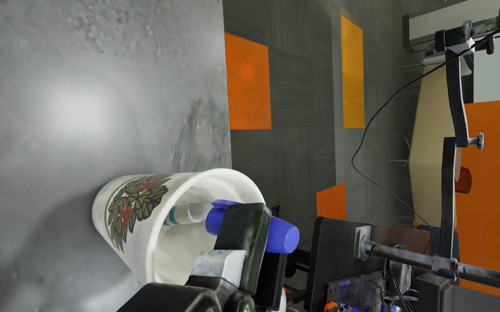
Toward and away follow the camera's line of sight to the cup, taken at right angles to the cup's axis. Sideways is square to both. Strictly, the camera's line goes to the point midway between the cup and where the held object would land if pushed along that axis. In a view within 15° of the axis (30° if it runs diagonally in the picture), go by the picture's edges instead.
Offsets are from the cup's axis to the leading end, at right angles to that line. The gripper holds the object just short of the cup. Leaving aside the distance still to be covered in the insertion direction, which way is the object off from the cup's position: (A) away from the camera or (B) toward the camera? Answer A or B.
B

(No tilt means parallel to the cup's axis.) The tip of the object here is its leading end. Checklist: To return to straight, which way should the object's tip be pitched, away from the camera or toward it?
The tip should be pitched 3.8° away from the camera.

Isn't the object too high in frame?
Yes

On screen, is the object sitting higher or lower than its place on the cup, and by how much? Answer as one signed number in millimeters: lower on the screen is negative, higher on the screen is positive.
+11.9 mm

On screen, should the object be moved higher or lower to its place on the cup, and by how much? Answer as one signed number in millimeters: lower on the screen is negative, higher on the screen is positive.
-11.9 mm
